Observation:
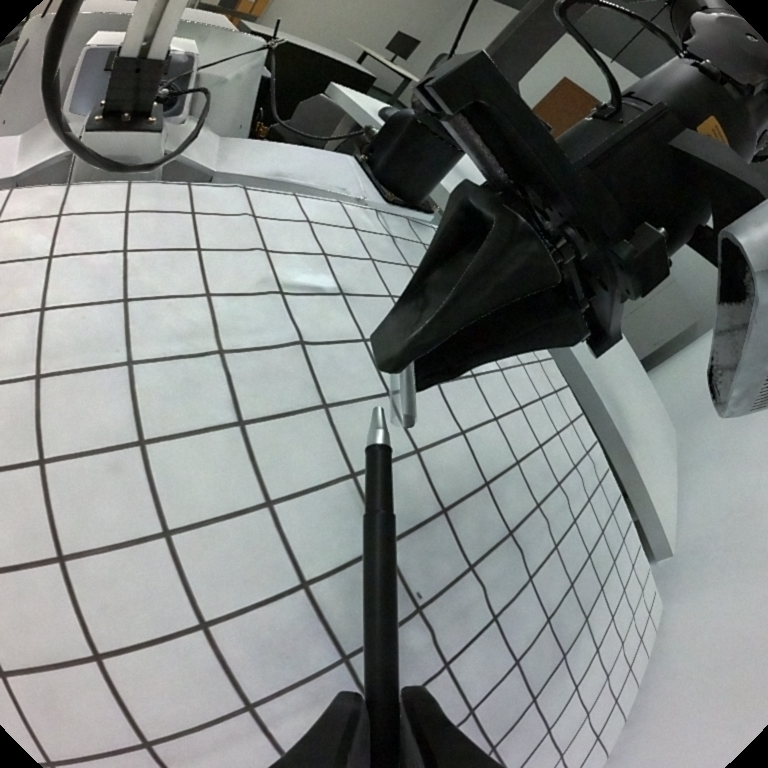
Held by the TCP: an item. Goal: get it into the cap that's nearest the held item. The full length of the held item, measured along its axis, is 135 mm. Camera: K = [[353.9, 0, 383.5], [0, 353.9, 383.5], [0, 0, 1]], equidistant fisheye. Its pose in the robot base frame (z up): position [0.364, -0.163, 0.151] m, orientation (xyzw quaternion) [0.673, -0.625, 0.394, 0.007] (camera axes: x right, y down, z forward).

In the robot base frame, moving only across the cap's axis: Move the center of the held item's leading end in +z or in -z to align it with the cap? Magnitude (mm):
-z, 3 mm
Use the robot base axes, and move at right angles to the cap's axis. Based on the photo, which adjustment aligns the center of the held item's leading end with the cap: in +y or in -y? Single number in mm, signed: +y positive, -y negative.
-13
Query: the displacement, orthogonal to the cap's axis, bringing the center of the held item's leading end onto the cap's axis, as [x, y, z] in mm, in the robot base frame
[-1.3, -12.6, -3.1]
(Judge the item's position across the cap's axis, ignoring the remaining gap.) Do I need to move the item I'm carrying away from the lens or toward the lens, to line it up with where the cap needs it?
I need to move it away from the lens.
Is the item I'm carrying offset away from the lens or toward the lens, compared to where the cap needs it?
It's offset toward the lens.
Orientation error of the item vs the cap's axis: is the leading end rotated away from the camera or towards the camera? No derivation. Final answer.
away
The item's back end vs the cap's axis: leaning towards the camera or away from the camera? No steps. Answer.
towards
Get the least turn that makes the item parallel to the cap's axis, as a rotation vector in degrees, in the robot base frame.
[0, -3, 2]
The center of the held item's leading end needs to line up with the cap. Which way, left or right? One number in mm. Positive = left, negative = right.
-9
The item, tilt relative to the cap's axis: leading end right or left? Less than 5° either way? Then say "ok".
ok
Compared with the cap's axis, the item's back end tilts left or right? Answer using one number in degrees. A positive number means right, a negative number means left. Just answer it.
0
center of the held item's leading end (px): [378, 408]
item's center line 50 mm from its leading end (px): [379, 561]
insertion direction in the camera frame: [-0.01, -0.82, 0.58]
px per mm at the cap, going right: 2.8
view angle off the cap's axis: 61°
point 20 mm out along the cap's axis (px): [406, 473]
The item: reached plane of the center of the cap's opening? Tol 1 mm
yes
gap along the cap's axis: 0 mm
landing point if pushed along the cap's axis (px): [378, 407]
